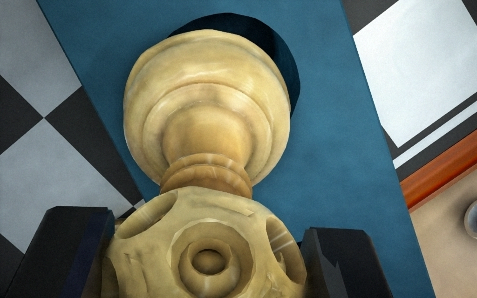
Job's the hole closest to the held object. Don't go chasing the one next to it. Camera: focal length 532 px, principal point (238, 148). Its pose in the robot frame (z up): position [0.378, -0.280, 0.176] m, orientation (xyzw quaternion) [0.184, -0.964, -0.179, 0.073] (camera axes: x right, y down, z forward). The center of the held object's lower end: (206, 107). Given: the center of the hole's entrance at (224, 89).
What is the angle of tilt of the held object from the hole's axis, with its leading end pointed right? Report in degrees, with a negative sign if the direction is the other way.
3
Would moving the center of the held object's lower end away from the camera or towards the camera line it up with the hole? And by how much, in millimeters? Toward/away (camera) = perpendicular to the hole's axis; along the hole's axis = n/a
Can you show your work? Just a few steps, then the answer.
Leading end at (206, 107), hole at (224, 89)
Gap along the axis ≈ 12.6 mm
Pushed straight in, it lands at (205, 88)
Its miss has a component of 4.0 px towards the camera
Scale that way ≈ 4.95 px/mm
Offset = 4.0 / 4.95 = 0.8 mm
Answer: away, 0.8 mm
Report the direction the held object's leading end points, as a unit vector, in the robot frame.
[0.03, -0.16, -0.99]
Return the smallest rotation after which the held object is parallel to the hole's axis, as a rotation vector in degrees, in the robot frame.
[9, 1, 0]
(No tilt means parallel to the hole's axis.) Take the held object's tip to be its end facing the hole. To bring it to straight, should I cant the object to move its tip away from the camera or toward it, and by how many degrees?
Tip away from the camera, 9°
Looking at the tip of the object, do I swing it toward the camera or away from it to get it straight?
Away
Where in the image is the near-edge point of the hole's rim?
(215, 12)
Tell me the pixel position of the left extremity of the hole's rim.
(149, 99)
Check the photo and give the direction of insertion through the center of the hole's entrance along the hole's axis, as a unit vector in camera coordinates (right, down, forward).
[-0.07, -0.37, 0.93]
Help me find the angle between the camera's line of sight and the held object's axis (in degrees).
27 degrees
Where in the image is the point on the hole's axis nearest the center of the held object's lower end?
(228, 109)
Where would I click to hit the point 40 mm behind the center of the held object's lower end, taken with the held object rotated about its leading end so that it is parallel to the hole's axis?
(213, 223)
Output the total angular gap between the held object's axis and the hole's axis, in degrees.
9 degrees
